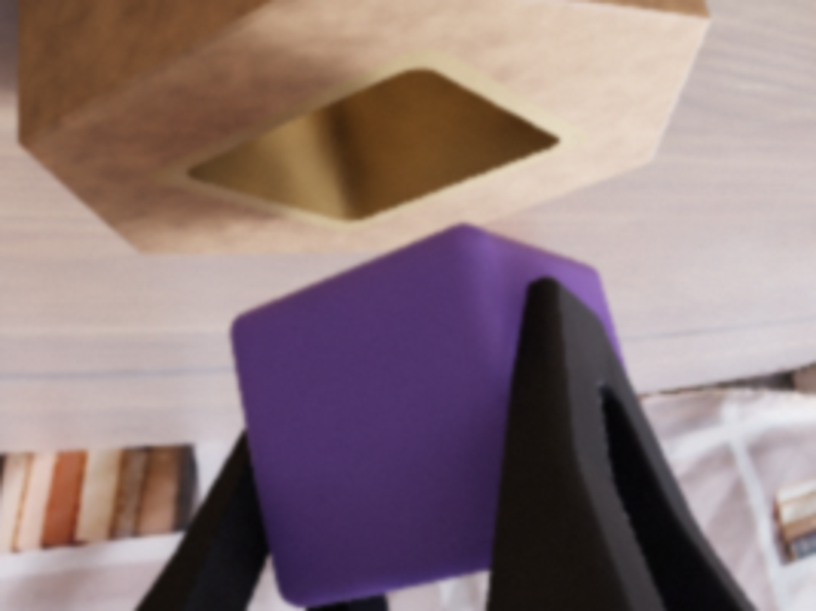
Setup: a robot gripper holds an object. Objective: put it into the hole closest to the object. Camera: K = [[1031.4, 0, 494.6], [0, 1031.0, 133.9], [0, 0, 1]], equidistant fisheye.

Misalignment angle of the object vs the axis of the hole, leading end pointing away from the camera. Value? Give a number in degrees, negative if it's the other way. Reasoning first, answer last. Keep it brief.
If it were straight, the object would be seen about 76° from end-on
It's seen about 74° from end-on
Its rear end leans 76 - 74 = 2° closer to the camera, so its leading end points farther from the camera
Answer: 2

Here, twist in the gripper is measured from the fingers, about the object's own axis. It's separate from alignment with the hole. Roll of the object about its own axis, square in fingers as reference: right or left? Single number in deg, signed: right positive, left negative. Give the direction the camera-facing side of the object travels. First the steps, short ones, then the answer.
Across its leading end, its midline runs from [311, 329] to [539, 240]
Square in the fingers, that would run from [311, 329] to [539, 240]
So it's rolled about 0°
Answer: 0

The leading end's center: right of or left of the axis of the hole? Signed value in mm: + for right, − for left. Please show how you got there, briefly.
Leading end at [418, 288], hole at [379, 157]
Gap along the axis ≈ 21.1 mm
Pushed straight in, it lands at [394, 154]
Its miss has a component of 15.3 px right
Scale that way ≈ 6.58 px/mm
Offset = 15.3 / 6.58 = 2.3 mm
Answer: 2.3
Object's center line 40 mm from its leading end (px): [482, 558]
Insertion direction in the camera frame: [-0.20, -0.91, 0.36]
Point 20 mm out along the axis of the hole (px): [401, 283]
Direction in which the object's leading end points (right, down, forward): [-0.23, -0.89, 0.39]
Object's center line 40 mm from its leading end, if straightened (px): [471, 561]
